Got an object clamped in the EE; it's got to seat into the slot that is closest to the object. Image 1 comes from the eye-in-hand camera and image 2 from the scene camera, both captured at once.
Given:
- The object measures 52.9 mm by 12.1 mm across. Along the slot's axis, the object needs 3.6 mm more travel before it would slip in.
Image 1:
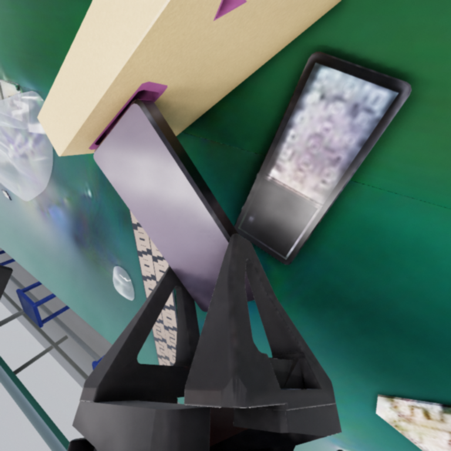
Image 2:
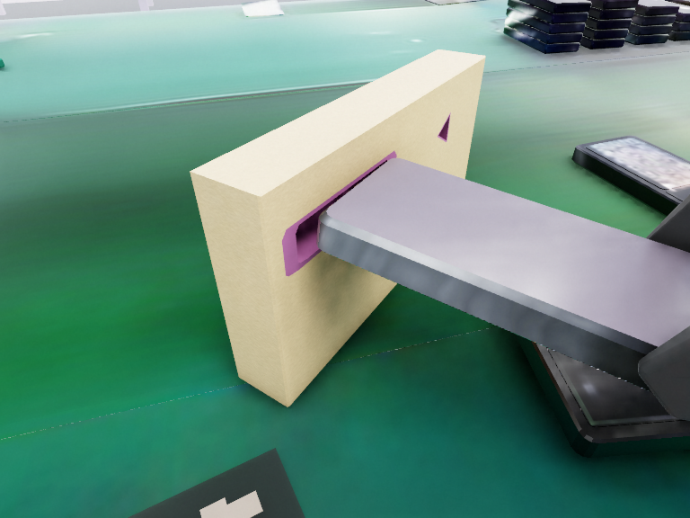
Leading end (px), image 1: [117, 127]
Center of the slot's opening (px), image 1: [124, 121]
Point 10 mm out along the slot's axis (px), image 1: [132, 137]
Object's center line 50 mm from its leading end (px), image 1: [168, 203]
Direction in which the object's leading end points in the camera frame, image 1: [-0.54, -0.83, -0.15]
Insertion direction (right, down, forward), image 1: [-0.43, -0.90, -0.12]
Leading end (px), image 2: [355, 195]
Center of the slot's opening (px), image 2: [347, 207]
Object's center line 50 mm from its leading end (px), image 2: [508, 252]
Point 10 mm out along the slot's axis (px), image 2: [373, 215]
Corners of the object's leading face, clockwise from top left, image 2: [315, 212], [390, 154], [385, 183], [312, 246]
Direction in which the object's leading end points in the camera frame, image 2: [-0.87, -0.37, 0.33]
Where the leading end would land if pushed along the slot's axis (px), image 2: [346, 192]
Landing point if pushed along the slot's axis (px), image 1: [114, 121]
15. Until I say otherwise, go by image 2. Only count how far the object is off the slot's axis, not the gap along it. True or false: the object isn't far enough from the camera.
True
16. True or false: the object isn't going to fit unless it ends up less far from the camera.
False
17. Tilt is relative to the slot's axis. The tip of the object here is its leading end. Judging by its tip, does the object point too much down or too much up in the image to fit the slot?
up
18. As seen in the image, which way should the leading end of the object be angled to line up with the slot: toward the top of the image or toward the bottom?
bottom
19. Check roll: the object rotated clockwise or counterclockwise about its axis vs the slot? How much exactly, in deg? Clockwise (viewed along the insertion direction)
Clockwise, 4 deg
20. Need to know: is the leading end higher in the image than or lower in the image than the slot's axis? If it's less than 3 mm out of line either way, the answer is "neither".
Higher
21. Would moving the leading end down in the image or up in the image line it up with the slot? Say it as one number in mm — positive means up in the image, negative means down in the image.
-4.3
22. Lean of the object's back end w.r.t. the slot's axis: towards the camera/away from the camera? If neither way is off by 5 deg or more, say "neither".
Away
